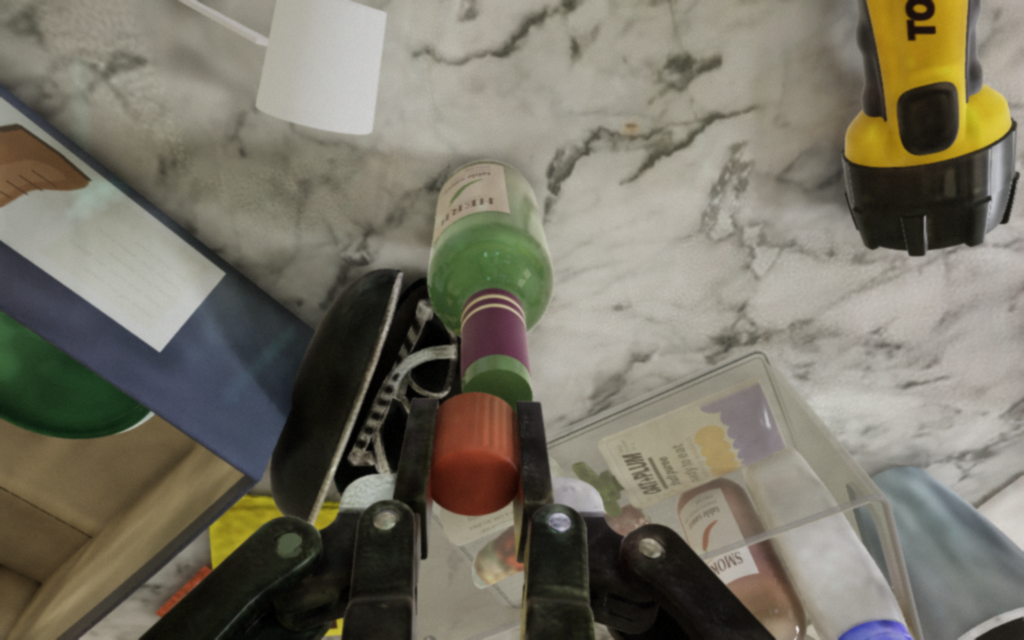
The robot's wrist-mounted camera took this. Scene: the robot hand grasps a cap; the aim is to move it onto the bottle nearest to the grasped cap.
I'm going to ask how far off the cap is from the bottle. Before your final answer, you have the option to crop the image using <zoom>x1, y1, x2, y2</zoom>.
<zoom>390, 300, 600, 510</zoom>
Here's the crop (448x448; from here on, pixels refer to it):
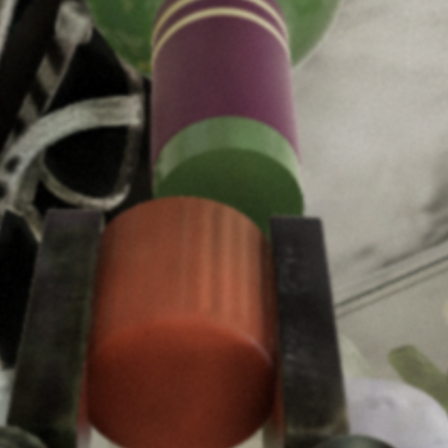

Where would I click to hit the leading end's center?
(181, 269)

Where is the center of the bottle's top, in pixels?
(228, 210)

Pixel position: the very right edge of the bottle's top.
(305, 208)

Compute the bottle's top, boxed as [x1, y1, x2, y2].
[152, 148, 304, 270]

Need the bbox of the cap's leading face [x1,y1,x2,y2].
[89, 195, 274, 338]

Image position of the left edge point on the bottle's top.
(151, 213)

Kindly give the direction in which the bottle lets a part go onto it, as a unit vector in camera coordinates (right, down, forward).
[-0.05, -0.50, 0.87]

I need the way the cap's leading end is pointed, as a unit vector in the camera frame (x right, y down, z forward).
[-0.03, -0.51, 0.86]

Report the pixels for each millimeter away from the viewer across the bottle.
5.9

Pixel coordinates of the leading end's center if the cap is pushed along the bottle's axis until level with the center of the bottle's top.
(181, 220)

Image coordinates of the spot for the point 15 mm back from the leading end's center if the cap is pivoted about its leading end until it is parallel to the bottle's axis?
(182, 351)

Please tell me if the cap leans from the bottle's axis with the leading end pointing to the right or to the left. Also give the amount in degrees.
1 deg right

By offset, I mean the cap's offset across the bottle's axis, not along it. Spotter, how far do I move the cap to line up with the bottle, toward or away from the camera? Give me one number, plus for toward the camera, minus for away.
+1.3 mm

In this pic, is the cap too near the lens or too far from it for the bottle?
Too far

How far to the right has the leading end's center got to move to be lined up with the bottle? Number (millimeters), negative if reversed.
6.4

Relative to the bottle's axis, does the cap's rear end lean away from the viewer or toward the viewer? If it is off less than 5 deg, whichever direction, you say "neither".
neither

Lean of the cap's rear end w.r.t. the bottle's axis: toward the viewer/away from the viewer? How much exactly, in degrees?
1 deg away
